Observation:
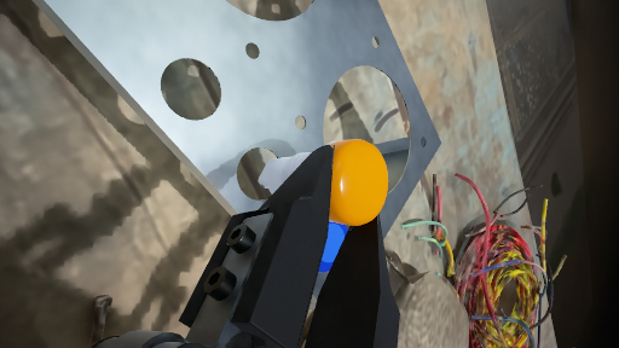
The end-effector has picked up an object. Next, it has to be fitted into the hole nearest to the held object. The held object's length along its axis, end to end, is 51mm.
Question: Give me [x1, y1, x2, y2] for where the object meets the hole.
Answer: [190, 90, 390, 290]
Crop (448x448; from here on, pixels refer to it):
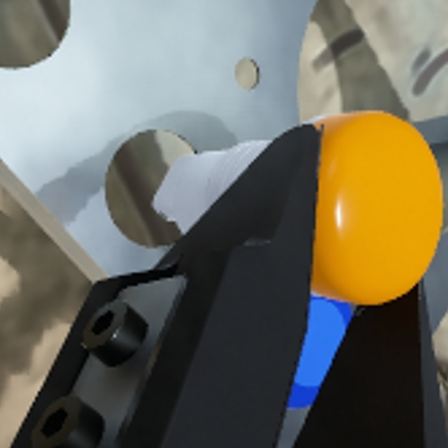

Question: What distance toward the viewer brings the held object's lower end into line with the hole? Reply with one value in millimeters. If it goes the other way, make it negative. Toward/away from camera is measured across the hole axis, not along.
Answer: 5.8

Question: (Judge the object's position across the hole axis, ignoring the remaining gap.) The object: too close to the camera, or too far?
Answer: Too far

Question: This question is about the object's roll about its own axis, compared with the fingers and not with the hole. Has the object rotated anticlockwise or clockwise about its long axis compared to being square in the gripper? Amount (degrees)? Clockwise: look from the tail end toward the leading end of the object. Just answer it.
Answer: Anticlockwise, 10°

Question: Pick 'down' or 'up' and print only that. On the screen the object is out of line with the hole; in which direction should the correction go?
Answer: up

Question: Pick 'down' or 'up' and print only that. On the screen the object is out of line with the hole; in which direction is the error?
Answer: down

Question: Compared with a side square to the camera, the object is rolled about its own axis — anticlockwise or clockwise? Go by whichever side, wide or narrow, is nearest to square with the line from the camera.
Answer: Clockwise

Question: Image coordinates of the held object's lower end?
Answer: [186, 199]

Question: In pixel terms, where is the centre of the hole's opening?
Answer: [158, 188]

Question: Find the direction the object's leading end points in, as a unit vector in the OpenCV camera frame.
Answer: [-0.66, -0.01, 0.75]

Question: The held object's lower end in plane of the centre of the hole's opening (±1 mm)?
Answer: Yes

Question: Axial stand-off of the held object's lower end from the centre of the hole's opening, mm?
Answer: 0.4 mm

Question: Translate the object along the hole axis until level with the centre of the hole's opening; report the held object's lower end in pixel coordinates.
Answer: [184, 199]
